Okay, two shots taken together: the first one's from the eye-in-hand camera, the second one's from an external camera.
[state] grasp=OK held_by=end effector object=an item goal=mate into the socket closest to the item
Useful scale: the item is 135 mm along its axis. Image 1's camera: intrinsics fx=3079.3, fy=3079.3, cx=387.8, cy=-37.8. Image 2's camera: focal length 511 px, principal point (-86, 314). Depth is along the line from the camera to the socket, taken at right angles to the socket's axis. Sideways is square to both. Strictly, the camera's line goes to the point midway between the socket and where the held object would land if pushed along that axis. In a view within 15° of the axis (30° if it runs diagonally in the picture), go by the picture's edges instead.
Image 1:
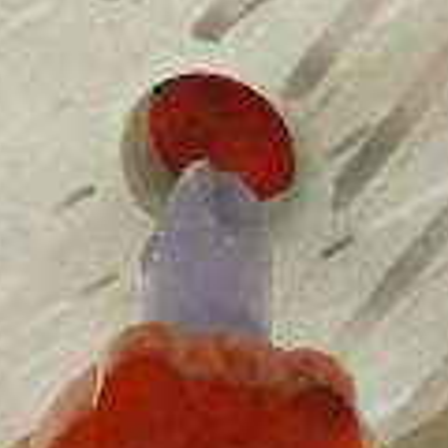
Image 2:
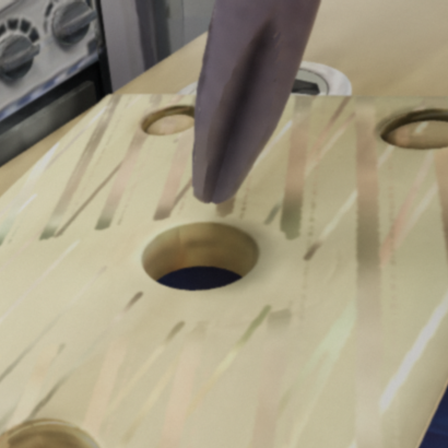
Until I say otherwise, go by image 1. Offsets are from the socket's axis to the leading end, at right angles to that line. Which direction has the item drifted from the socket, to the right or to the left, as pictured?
It has drifted to the right.
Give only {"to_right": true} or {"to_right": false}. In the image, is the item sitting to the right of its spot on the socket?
{"to_right": true}
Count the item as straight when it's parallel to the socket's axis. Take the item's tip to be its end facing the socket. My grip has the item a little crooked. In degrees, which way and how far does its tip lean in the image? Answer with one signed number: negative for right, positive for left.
13°
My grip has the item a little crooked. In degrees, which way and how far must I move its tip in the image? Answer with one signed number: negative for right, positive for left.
-13°
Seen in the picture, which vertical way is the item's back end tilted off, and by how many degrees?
Down, 2°
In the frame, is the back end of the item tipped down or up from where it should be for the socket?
down
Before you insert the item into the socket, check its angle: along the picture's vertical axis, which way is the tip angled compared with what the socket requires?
Up
